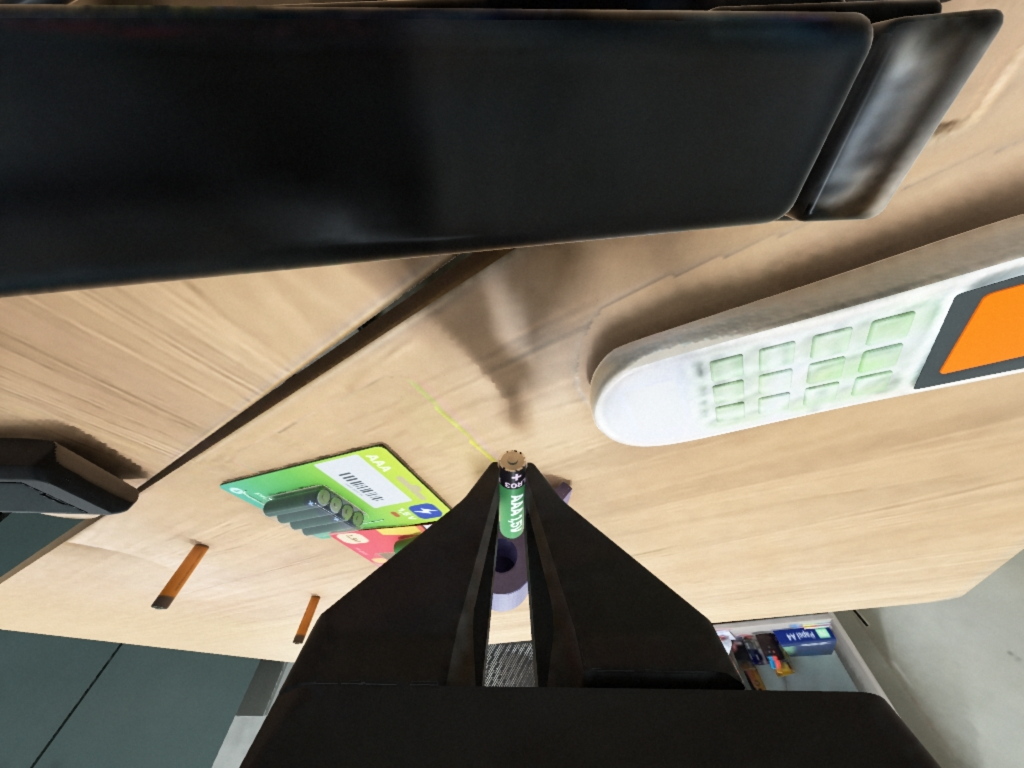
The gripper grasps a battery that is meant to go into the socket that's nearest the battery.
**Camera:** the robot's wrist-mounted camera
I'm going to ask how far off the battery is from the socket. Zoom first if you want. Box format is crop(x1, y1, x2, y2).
crop(450, 460, 580, 590)
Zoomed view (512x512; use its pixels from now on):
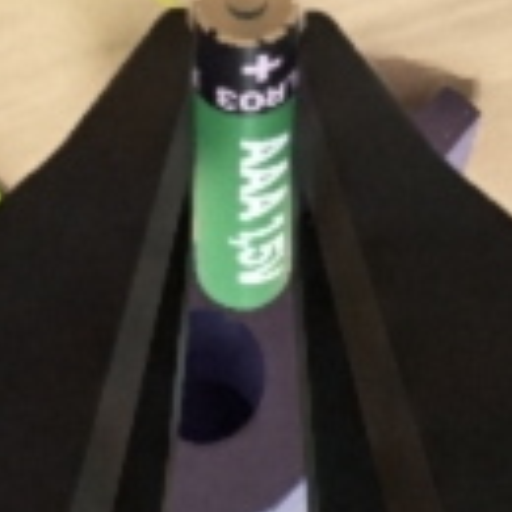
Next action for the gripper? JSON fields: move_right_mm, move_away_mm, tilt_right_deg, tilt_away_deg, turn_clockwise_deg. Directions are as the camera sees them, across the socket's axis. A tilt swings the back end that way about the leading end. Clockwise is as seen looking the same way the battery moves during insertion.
{"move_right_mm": -4.6, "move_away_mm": 0.5, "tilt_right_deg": 0, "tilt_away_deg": -6, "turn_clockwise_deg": 0}
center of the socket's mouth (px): (203, 373)
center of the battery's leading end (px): (242, 264)
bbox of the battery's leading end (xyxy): [196, 220, 290, 311]
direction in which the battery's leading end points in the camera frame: [-0.01, 0.81, 0.59]
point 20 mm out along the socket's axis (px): (202, 312)
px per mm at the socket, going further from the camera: 8.5
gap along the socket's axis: 34.6 mm
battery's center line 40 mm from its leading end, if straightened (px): (248, 71)
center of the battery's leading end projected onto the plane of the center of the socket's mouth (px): (239, 377)
